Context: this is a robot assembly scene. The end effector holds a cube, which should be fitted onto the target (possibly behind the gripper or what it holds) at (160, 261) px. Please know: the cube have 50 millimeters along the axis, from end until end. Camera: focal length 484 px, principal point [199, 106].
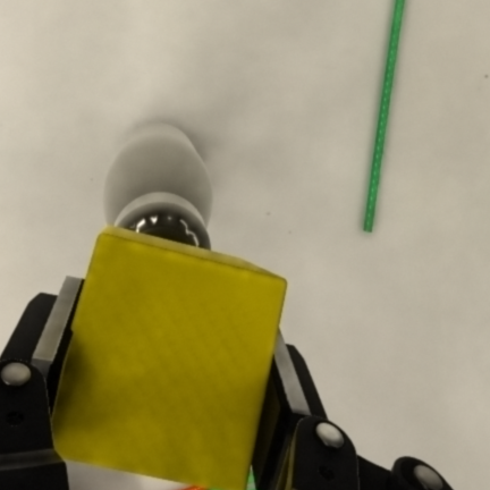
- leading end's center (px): [156, 314]
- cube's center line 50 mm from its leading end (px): [170, 361]
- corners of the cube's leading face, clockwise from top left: [105, 223], [242, 258], [209, 409], [61, 377]
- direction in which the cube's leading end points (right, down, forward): [-0.15, 0.20, 0.97]
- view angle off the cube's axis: 12°
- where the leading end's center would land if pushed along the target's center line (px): [156, 278]
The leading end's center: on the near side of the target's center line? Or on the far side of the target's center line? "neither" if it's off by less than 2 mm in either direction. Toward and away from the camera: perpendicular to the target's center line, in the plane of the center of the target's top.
far side
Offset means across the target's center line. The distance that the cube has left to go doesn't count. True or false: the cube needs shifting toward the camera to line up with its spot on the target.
True
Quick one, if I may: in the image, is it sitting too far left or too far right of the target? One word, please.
left
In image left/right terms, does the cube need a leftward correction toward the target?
No
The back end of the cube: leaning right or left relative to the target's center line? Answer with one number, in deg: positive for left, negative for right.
-4
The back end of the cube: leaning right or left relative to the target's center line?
right
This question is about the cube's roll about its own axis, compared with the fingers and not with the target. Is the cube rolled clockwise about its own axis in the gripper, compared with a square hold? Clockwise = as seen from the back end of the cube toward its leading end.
yes
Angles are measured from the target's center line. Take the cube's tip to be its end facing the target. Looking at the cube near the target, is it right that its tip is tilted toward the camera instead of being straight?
No
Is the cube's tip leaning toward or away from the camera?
It's leaning away from the camera.
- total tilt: 15°
